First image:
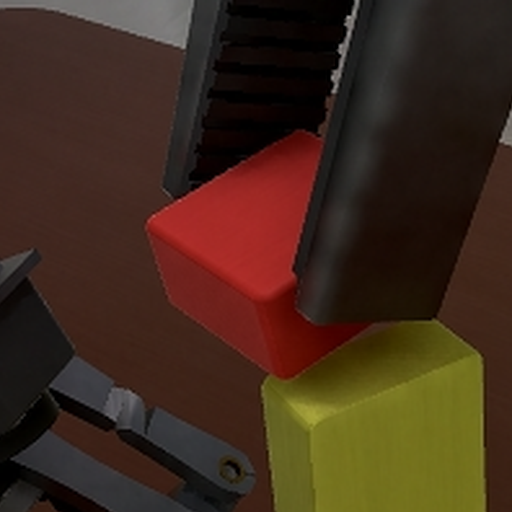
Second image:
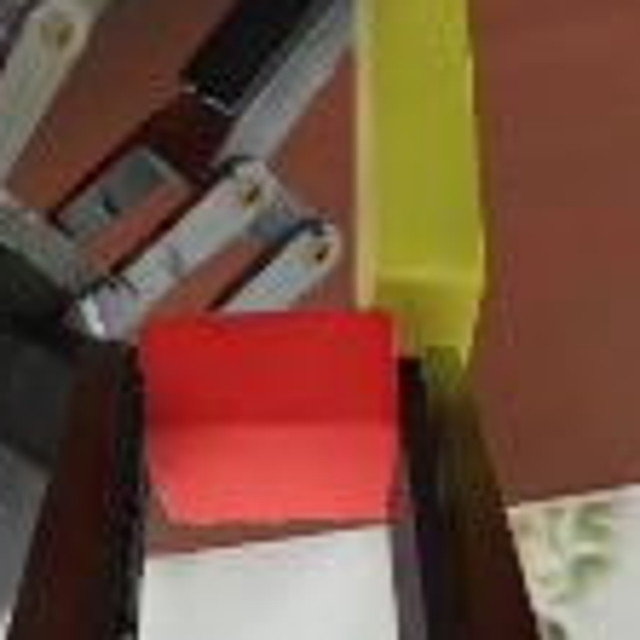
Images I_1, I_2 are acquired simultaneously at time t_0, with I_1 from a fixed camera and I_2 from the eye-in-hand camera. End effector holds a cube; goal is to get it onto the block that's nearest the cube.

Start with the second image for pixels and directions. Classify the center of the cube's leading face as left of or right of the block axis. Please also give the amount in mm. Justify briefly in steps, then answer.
Leading end at (276, 363), block at (417, 345)
Gap along the axis ≈ 3.0 mm
Pushed straight on, it lands at (277, 343)
Its miss has a component of 140.8 px left
Scale that way ≈ 8.12 px/mm
Offset = 140.8 / 8.12 = 17.3 mm
So: left, 17.3 mm
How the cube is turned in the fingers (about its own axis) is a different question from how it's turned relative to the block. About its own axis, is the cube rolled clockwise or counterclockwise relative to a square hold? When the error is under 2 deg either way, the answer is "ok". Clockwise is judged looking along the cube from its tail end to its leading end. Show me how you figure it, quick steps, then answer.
Across its leading end, its midline runs from (156, 367) to (398, 359)
Square in the fingers, that would run from (155, 360) to (397, 366)
So it's rolled about 7° counterclockwise
So: counterclockwise
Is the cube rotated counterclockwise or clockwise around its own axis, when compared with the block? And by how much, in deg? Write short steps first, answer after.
Across its leading end, its midline runs from (156, 367) to (398, 359)
Matched to the block, that would run from (155, 360) to (397, 365)
So it's rolled about 7° counterclockwise
So: counterclockwise, 7 deg
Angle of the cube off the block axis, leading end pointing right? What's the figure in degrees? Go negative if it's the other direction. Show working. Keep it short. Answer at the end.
Leading end at (276, 363)
10 mm back along its center line: (275, 438)
If it were straight, that would be at (275, 432)
The difference has a component of 0.1 px right
At about 8.39 px/mm, that's 0.1 / 8.39 = 0.0 mm
Its tail end leans asin(0.0 / 10) = 0° that way
So: 0
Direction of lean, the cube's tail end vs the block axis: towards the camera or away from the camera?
away
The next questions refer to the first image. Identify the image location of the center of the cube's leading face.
(303, 290)
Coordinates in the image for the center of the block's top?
(372, 362)
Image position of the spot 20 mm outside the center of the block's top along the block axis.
(365, 237)
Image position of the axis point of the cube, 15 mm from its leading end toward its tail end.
(282, 207)
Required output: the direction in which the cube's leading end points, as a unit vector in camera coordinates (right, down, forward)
[0.18, 0.77, 0.61]
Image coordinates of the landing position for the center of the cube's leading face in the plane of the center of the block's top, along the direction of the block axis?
(305, 307)
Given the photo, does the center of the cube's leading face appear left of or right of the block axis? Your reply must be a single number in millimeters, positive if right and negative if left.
-8.9
